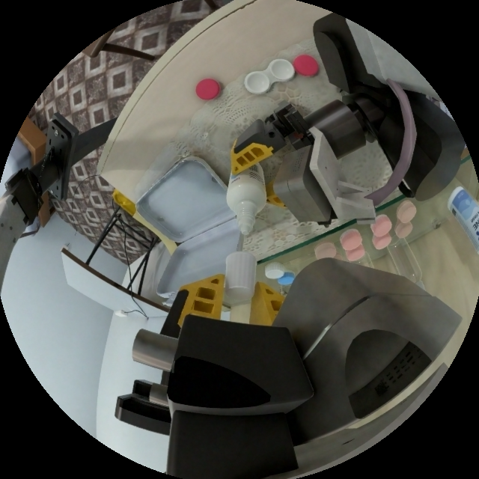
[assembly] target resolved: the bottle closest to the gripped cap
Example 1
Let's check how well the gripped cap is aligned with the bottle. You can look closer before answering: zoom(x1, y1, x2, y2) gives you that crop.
zoom(180, 210, 280, 310)
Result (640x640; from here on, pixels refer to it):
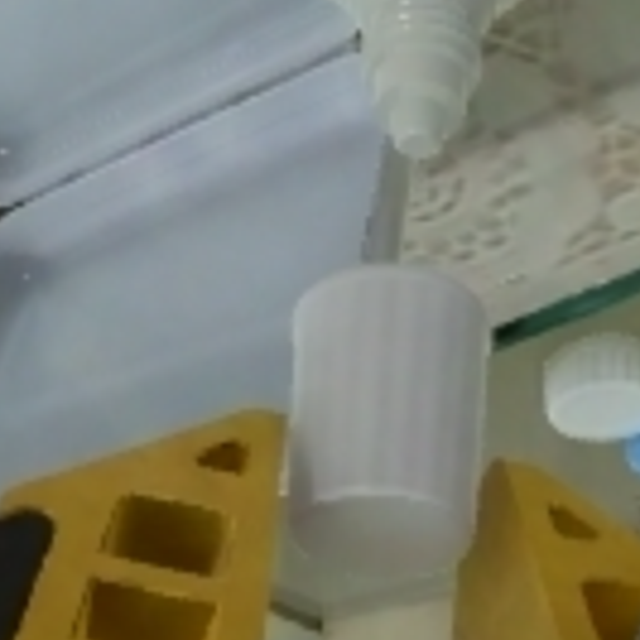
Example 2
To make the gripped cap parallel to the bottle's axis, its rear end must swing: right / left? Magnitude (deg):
0°
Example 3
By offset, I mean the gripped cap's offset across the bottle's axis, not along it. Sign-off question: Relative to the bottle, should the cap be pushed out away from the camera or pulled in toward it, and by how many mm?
In toward the camera, 3.7 mm
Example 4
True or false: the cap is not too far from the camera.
False
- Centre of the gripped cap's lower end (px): (392, 328)
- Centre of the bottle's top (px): (418, 146)
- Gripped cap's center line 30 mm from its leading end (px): (380, 541)
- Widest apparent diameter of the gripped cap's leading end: 199 px
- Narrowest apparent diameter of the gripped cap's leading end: 127 px
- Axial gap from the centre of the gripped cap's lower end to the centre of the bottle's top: 27.6 mm
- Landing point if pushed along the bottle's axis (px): (402, 164)
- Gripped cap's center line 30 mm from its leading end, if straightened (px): (378, 553)
